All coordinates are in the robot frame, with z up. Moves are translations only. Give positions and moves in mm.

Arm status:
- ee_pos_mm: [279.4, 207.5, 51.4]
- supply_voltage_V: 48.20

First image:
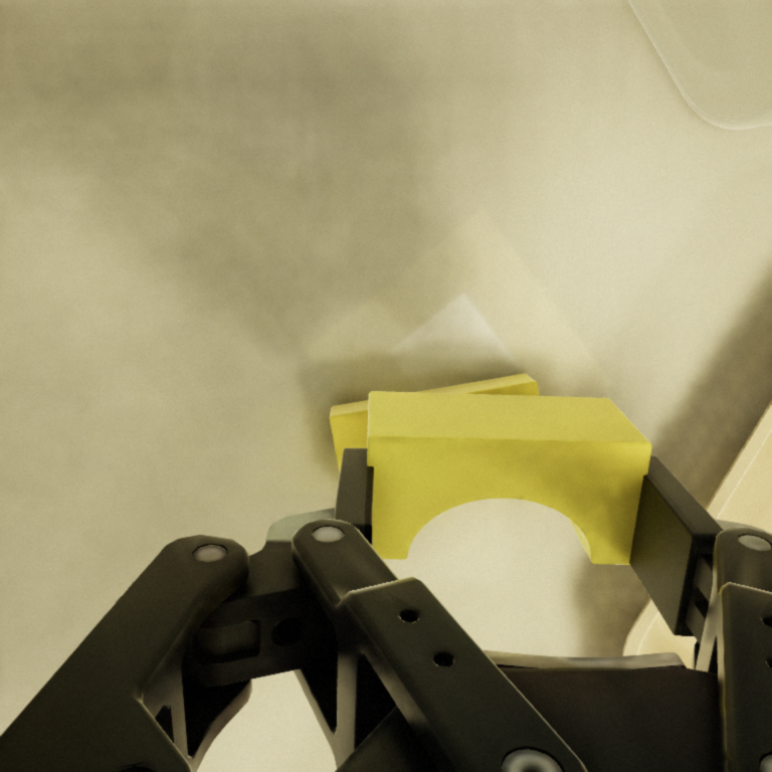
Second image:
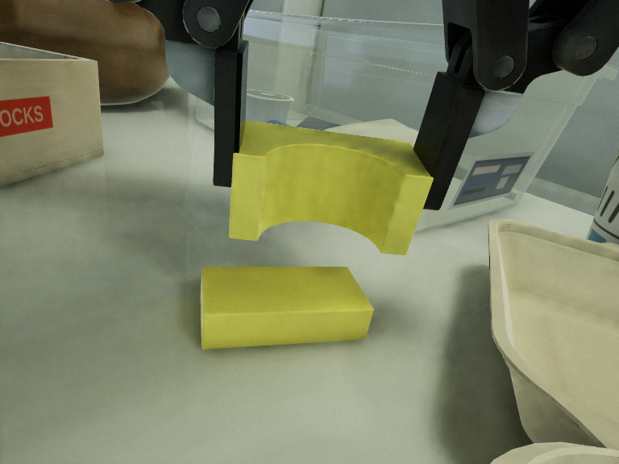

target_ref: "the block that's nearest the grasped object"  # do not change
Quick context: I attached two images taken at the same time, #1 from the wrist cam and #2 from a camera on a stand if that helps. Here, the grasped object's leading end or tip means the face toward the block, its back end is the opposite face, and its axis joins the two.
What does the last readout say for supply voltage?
48.20 V

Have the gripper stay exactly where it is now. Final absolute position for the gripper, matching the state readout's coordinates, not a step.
[279.4, 207.5, 51.4]
